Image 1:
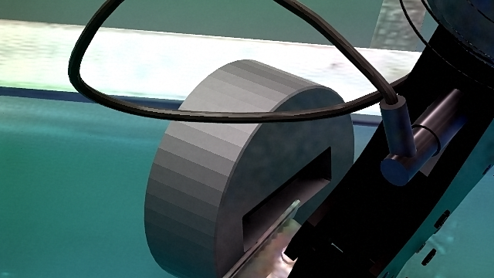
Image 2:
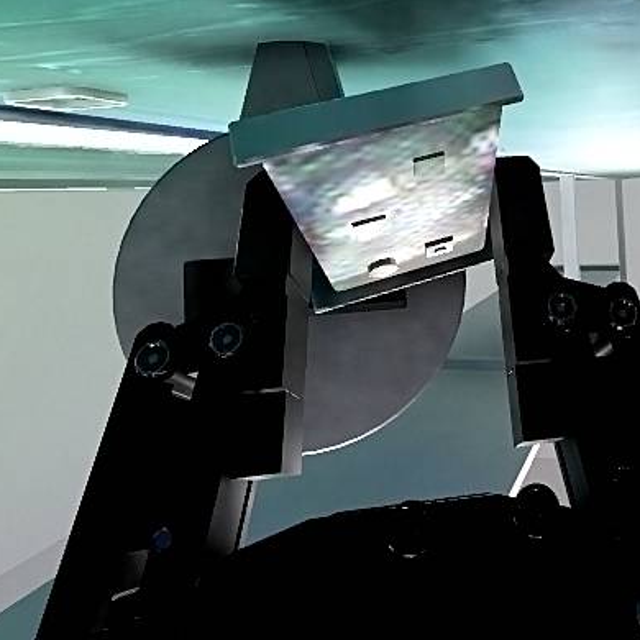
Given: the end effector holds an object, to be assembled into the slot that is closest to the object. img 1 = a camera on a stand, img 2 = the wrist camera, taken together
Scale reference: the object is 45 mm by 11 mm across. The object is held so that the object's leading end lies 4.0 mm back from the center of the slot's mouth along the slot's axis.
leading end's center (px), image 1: (251, 250)
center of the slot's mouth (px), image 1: (288, 198)
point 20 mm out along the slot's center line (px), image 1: (337, 218)
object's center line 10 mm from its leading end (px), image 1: (275, 270)
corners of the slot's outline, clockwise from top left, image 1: (242, 216), (330, 145), (331, 180), (244, 253)
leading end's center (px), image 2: (409, 262)
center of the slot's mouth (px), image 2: (299, 285)
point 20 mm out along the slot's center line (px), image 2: (283, 300)
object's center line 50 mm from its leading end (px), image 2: (390, 155)
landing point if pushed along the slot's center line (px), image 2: (409, 261)
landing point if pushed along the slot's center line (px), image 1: (241, 246)

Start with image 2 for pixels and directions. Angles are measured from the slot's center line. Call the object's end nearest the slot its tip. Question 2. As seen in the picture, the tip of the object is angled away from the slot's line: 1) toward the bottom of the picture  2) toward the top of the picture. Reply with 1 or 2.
1

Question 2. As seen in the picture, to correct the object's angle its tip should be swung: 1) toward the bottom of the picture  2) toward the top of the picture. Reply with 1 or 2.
2

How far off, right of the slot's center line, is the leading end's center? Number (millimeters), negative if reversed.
25

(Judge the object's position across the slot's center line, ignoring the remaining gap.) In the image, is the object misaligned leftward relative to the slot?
No

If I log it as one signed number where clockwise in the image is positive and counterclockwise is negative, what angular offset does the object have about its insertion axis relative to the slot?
-13°

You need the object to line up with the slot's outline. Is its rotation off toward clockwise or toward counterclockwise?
It's off toward counterclockwise.

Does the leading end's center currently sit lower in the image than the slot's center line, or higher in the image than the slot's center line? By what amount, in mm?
higher, 5 mm

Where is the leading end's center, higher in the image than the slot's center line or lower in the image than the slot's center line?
higher

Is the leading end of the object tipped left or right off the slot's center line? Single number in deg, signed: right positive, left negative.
5

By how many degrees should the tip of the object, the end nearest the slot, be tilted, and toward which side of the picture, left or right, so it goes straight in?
5° to the left

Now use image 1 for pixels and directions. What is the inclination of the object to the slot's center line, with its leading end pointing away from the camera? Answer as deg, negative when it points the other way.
-22

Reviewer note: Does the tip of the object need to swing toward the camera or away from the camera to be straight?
The tip needs to swing 22° away from the camera.
